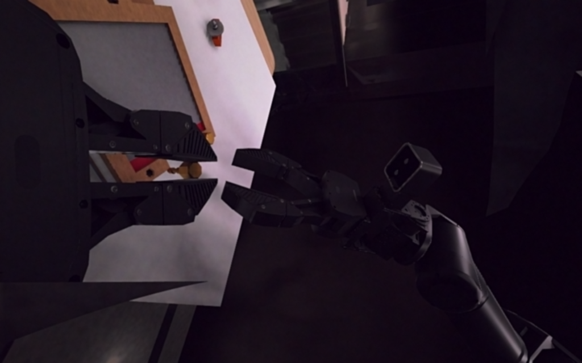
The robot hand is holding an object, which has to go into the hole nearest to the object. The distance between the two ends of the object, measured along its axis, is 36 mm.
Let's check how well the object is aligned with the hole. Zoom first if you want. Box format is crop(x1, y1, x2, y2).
crop(110, 110, 210, 210)
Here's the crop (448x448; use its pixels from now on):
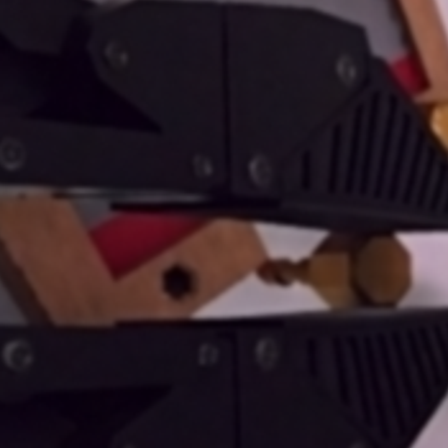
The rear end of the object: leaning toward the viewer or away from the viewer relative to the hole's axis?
toward
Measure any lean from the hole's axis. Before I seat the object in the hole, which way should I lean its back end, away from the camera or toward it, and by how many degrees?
Away from the camera, by 8 degrees.
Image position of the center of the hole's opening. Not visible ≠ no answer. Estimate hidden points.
(180, 283)
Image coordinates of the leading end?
(260, 272)
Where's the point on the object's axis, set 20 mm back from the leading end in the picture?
(326, 271)
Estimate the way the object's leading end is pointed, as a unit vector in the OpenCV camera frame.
[-0.89, 0.00, 0.45]
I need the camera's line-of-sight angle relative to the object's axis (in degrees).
36
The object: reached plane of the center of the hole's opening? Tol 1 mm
no
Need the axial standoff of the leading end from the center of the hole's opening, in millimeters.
22.3
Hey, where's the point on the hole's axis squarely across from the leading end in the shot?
(262, 282)
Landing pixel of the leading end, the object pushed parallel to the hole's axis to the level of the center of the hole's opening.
(179, 274)
